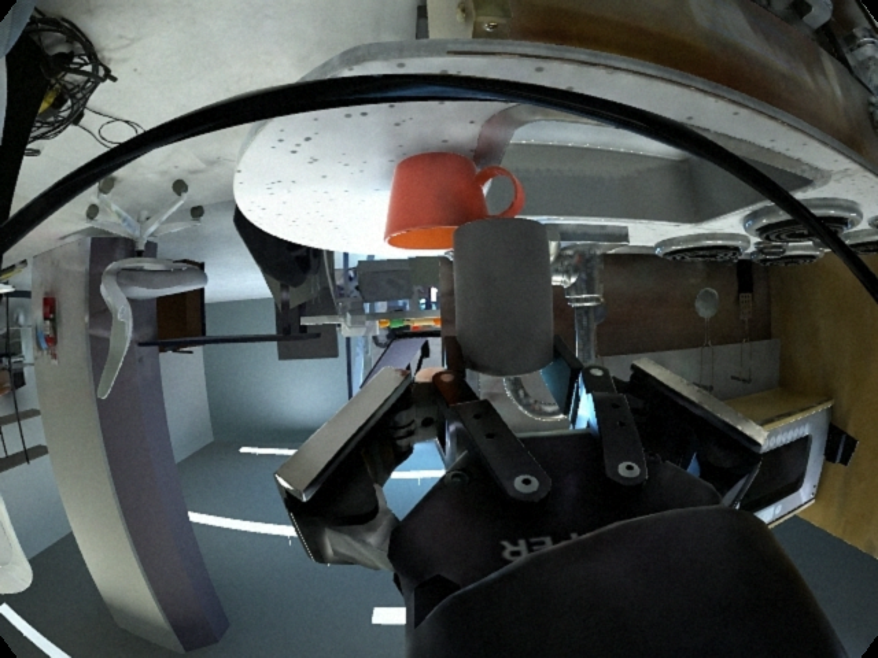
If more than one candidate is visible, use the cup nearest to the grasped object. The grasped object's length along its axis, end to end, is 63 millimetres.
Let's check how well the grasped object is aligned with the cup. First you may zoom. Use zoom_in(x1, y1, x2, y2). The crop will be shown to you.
zoom_in(250, 60, 710, 520)
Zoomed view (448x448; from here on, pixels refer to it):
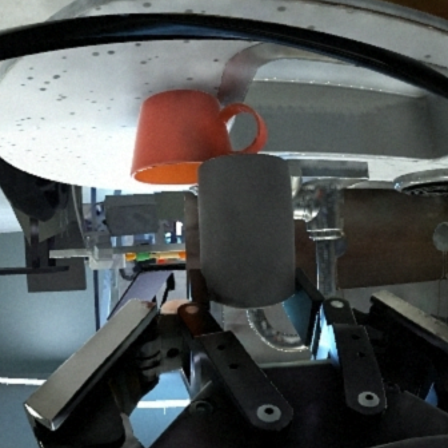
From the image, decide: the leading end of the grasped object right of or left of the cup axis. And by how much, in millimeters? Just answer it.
Right, 30 mm
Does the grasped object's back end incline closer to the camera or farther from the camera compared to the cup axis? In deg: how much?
Closer, 3°
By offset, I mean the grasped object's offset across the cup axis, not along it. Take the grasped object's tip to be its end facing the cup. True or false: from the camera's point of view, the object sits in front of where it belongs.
True
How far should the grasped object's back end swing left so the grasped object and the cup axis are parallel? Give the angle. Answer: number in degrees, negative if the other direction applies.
-1
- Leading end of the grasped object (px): (243, 167)
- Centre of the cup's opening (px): (183, 175)
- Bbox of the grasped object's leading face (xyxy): [196, 152, 289, 179]
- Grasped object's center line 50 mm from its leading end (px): (248, 276)
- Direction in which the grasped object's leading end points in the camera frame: [-0.03, -1.00, 0.03]
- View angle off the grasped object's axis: 74°
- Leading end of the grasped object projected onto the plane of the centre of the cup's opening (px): (242, 160)
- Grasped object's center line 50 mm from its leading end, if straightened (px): (249, 275)
